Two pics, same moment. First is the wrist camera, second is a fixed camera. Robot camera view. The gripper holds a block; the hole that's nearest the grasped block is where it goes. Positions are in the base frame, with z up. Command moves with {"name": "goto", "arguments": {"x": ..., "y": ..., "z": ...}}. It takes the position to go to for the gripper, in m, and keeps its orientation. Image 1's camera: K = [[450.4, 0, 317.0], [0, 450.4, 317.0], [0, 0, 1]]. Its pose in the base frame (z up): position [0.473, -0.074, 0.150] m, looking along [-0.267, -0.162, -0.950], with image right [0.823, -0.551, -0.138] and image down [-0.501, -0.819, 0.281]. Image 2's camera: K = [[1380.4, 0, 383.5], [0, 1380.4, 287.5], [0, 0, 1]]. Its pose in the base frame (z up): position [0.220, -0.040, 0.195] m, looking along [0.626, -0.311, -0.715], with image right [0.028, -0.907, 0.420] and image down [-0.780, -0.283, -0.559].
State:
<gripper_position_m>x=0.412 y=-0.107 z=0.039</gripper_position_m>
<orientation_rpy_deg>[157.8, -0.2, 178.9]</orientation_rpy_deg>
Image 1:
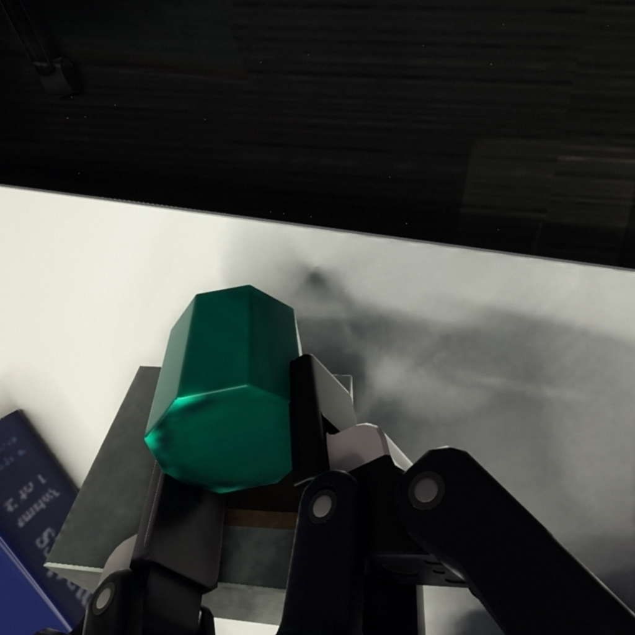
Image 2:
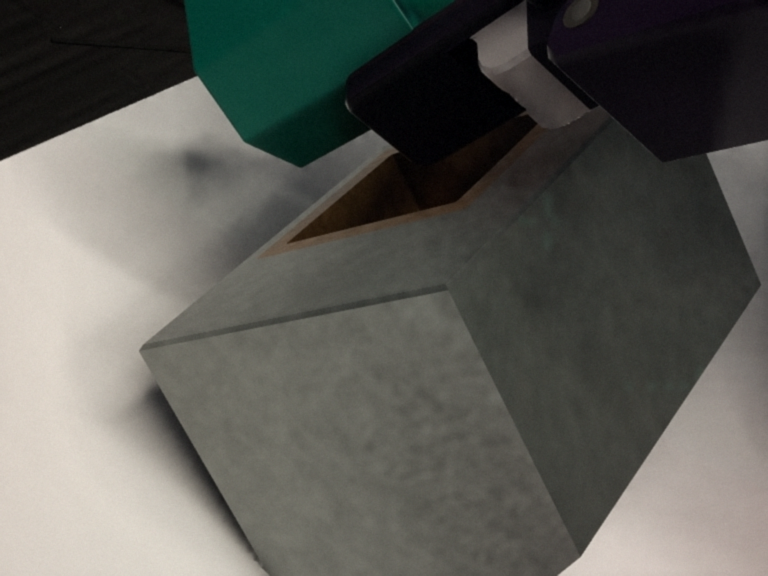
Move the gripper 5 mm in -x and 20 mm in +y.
{"name": "goto", "arguments": {"x": 0.407, "y": -0.087, "z": 0.039}}
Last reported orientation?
[157.8, -0.2, 178.9]
